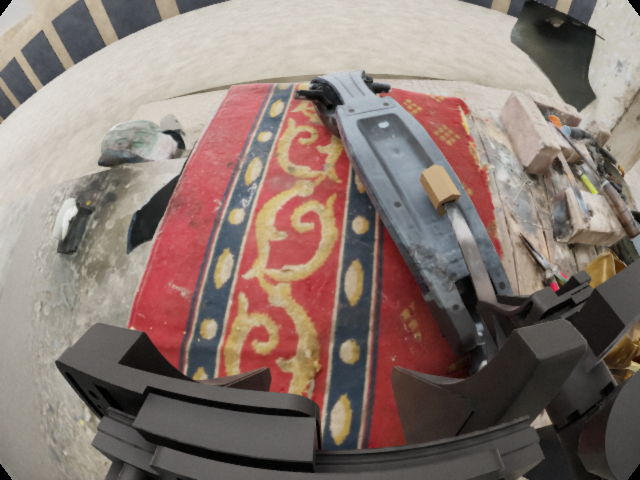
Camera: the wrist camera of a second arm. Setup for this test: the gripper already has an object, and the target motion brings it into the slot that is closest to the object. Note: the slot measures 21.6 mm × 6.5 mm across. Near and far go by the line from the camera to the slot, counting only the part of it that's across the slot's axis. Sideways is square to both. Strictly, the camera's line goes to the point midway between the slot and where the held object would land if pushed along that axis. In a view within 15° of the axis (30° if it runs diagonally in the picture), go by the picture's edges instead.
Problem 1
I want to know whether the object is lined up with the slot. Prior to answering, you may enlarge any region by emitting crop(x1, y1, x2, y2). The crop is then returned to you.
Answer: crop(400, 180, 500, 280)
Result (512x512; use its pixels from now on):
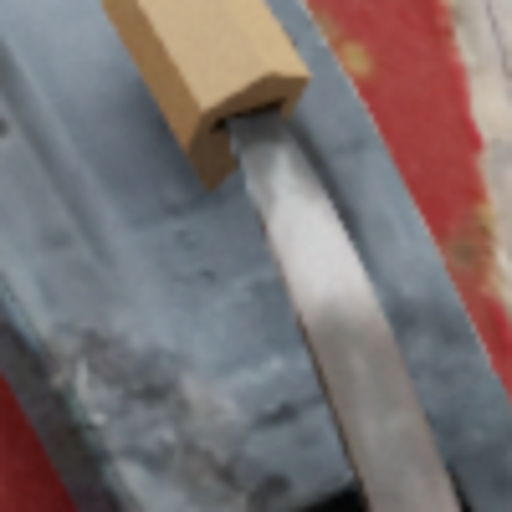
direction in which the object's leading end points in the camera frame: [-0.16, -0.87, 0.46]
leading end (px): (251, 116)
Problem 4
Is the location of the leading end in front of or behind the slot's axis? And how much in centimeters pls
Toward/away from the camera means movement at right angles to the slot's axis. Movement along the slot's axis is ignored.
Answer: Hard to tell from this view: somewhere between 0.3 cm in front and 1.1 cm behind. A closer look or another angle would help.
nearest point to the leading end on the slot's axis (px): (250, 118)
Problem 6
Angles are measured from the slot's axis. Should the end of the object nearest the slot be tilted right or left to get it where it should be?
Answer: left
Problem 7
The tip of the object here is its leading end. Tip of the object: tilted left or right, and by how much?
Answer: Right by 5°
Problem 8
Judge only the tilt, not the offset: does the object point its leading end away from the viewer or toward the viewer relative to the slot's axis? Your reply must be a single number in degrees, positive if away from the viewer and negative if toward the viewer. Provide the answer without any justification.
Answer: 5
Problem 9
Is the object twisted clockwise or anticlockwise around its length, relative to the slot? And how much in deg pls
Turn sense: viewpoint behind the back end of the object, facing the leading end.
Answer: Can't tell exactly from this view: probably between 18° clockwise and 14° anticlockwise. I'd look again from closer, or from another side.
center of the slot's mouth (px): (248, 115)
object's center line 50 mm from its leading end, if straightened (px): (349, 295)
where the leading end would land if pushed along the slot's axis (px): (249, 113)
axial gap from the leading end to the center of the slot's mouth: 0.1 cm
